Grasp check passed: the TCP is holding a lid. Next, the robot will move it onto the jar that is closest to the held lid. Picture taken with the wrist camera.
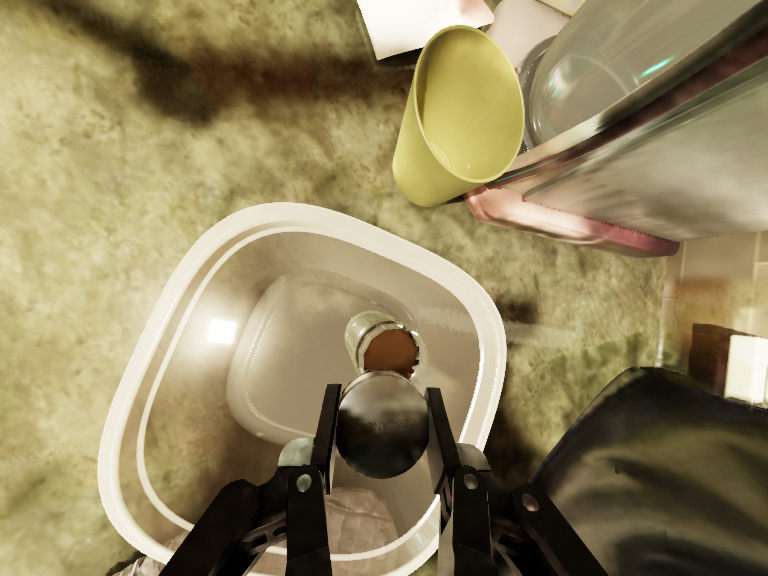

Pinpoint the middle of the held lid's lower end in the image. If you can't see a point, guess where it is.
(380, 415)
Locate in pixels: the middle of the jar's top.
(395, 360)
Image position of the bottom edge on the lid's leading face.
(381, 465)
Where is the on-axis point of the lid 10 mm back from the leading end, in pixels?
(382, 422)
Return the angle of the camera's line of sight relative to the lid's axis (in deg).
16
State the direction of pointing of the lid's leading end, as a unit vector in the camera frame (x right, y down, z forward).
[-0.08, 0.17, 0.98]
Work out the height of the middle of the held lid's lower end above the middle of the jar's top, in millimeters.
7.6
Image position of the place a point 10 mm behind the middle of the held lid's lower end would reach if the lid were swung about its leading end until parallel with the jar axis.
(385, 425)
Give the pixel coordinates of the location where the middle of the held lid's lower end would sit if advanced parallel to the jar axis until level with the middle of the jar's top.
(377, 409)
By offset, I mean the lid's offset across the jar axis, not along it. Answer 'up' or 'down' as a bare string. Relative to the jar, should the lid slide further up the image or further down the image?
up
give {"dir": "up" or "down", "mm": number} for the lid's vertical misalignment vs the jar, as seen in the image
{"dir": "down", "mm": 24.6}
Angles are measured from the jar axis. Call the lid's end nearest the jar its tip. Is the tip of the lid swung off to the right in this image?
Yes.
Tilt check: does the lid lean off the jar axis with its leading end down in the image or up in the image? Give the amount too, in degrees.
10° down
